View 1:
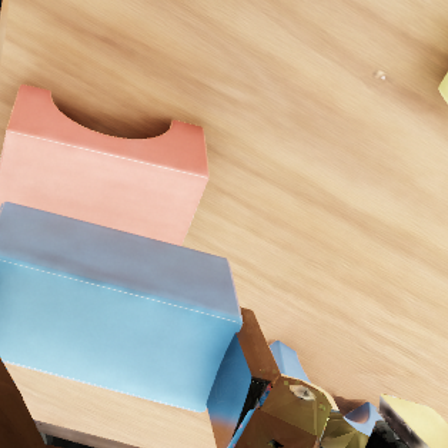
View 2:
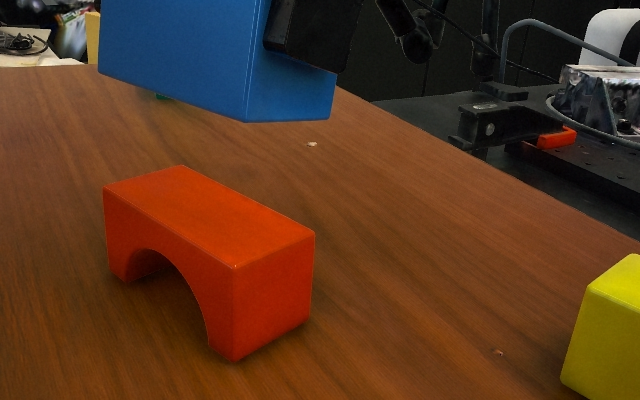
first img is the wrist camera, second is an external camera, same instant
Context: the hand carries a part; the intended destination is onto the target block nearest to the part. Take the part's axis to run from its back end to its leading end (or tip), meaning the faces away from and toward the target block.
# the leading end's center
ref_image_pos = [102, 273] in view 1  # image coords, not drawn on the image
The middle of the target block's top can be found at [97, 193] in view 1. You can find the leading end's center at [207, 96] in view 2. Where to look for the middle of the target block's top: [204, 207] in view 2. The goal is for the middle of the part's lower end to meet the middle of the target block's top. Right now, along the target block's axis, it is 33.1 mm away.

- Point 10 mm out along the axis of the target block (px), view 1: [95, 213]
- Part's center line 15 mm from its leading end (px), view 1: [99, 305]
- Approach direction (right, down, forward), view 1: [0.10, -0.56, 0.82]
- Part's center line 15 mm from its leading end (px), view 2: [213, 35]
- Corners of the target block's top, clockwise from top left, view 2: [99, 185], [181, 163], [318, 230], [235, 267]
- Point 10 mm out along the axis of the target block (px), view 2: [204, 174]
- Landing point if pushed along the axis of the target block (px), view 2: [207, 213]
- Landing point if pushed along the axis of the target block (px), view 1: [107, 201]
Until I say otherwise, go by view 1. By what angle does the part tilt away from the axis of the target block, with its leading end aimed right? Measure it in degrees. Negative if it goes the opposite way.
1
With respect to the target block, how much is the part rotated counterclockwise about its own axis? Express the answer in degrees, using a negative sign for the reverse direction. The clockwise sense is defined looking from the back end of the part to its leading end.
-1
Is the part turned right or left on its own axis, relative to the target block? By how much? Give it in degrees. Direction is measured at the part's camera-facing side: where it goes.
1 degree right
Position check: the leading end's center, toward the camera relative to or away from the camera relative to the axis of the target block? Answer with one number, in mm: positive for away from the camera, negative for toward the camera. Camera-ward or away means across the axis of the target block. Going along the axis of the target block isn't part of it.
2.4
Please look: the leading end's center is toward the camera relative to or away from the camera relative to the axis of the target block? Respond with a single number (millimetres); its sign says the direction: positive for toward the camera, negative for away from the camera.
-2.4
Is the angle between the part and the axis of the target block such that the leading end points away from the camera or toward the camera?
Away
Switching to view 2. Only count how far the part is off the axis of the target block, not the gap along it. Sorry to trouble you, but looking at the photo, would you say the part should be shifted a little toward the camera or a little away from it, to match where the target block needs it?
away
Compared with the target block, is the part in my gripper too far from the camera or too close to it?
It's too close to the camera.
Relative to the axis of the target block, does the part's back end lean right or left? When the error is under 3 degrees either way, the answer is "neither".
Right
